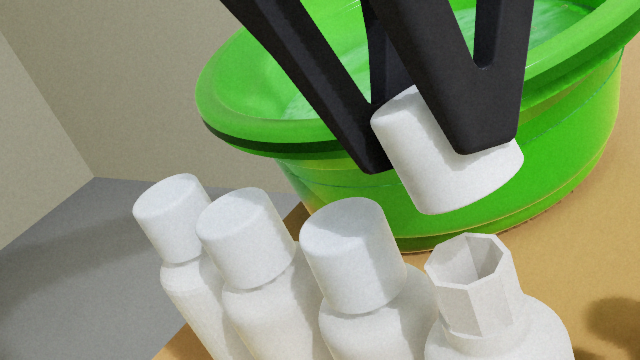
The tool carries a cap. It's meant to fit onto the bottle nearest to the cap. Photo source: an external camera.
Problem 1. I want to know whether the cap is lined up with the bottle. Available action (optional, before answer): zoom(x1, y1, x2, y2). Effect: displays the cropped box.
zoom(340, 80, 620, 360)
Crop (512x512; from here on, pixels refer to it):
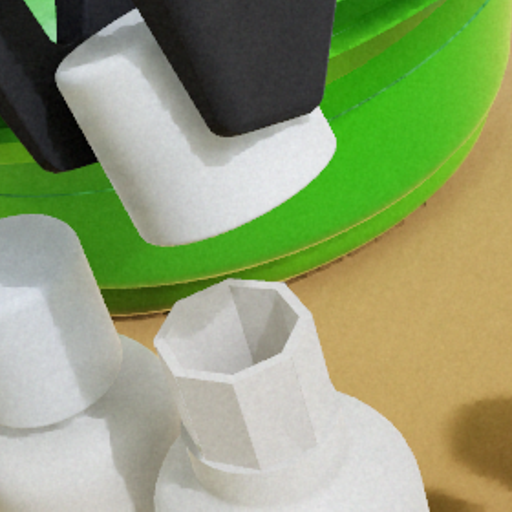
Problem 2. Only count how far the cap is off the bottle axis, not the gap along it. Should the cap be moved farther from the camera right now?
No
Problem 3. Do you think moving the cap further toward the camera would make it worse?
No
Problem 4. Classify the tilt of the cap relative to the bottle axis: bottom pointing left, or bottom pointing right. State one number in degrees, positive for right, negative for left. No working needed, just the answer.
11
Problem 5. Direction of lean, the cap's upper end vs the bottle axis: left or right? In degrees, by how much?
11° left
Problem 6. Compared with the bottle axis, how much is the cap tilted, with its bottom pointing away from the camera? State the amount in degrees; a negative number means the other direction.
-15
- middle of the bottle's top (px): x=230, y=328
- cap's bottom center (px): x=236, y=188
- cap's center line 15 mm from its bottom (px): x=177, y=79
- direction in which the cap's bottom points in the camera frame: [0.51, 0.84, 0.20]
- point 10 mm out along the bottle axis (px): x=210, y=267
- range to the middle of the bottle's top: 15.2 cm
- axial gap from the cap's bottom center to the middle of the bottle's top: 19.4 mm
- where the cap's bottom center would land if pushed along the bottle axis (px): x=273, y=311
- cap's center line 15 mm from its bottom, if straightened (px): x=204, y=80
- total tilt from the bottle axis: 18°
